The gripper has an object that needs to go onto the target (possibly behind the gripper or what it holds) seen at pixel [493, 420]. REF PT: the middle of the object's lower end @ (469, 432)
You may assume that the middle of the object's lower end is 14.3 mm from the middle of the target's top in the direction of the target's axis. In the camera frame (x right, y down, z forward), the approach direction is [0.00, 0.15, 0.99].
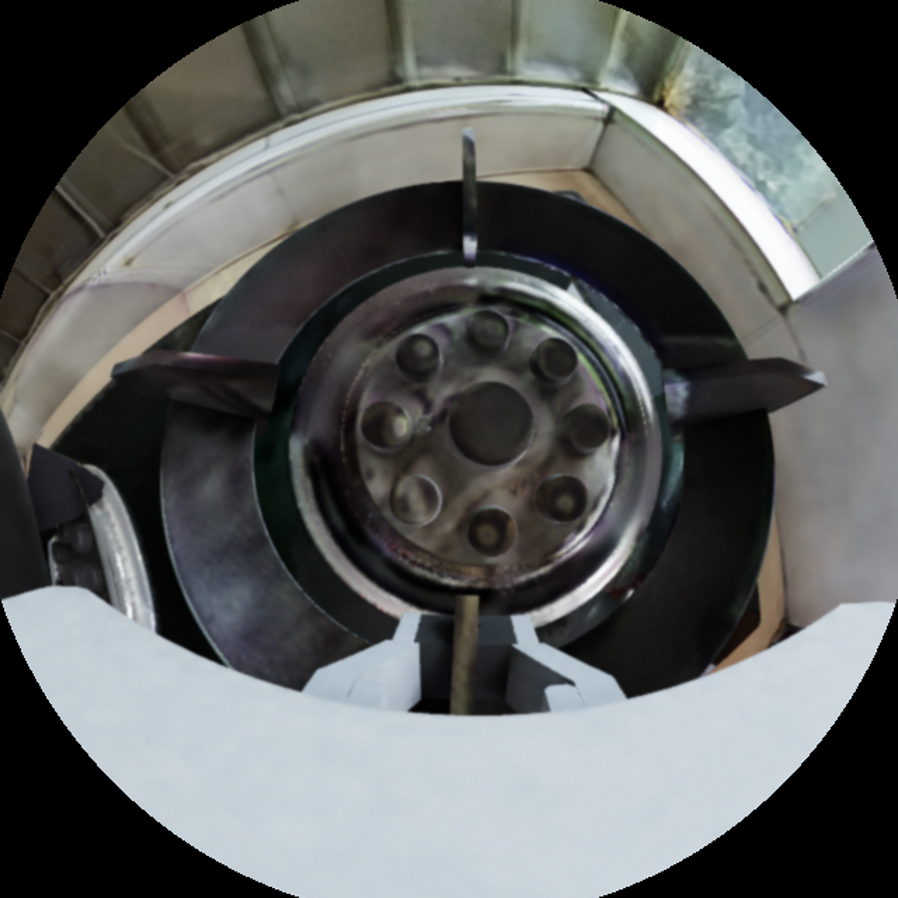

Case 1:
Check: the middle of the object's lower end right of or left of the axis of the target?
Left
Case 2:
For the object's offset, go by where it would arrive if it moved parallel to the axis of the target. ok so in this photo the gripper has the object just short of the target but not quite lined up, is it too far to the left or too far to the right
too far to the left
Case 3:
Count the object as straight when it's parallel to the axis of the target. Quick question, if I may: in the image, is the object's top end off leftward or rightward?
It is off 3° leftward.
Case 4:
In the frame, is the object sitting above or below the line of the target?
Below
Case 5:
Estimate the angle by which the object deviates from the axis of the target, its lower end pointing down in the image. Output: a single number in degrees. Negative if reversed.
+8
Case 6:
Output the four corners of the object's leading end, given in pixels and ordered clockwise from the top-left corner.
(242, 431), (469, 252), (694, 438), (461, 700)
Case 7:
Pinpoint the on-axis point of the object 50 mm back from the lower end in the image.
(471, 373)
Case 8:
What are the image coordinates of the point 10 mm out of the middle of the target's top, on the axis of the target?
(496, 415)
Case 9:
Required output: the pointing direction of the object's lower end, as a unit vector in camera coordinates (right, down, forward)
[0.05, 0.28, 0.96]
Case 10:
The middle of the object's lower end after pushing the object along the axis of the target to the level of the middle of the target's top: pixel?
(467, 438)
